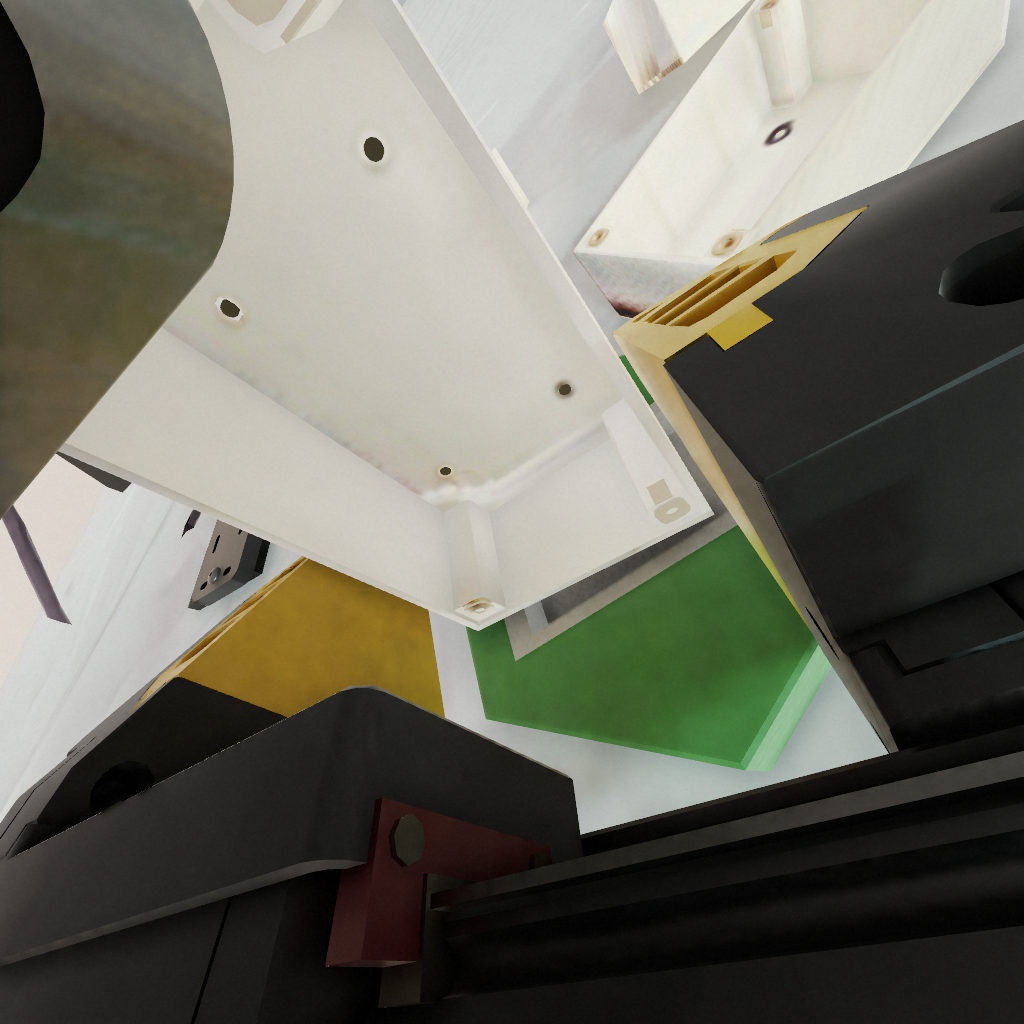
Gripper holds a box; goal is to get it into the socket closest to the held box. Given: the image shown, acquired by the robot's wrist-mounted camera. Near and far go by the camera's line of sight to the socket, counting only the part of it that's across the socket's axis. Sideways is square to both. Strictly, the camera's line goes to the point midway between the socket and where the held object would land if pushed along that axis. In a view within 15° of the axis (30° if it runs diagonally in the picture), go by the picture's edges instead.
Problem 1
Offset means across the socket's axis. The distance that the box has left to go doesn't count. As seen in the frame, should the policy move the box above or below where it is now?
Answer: Above

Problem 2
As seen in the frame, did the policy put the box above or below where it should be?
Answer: Below

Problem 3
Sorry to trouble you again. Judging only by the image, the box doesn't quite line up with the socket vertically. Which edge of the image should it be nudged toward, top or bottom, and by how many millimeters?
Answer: Top, 9 mm

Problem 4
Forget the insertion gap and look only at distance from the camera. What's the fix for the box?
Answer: Move it toward the camera.

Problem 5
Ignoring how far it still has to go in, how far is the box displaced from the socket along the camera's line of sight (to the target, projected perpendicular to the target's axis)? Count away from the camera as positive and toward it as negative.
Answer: +2 mm

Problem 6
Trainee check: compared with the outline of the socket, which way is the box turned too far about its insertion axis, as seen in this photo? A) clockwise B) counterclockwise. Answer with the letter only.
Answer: A

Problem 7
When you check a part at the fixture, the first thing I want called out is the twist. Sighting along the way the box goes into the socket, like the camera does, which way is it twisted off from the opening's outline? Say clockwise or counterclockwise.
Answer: clockwise

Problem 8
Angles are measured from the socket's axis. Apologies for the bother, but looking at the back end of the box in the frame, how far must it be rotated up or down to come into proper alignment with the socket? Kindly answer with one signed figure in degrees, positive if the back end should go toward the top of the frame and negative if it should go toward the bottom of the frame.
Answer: -3°

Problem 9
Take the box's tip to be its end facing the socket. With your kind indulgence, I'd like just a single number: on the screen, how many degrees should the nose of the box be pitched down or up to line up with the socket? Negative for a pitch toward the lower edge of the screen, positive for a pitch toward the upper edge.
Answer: +3°

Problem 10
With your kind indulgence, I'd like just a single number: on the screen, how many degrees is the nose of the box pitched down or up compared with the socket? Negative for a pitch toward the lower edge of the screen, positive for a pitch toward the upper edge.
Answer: -3°
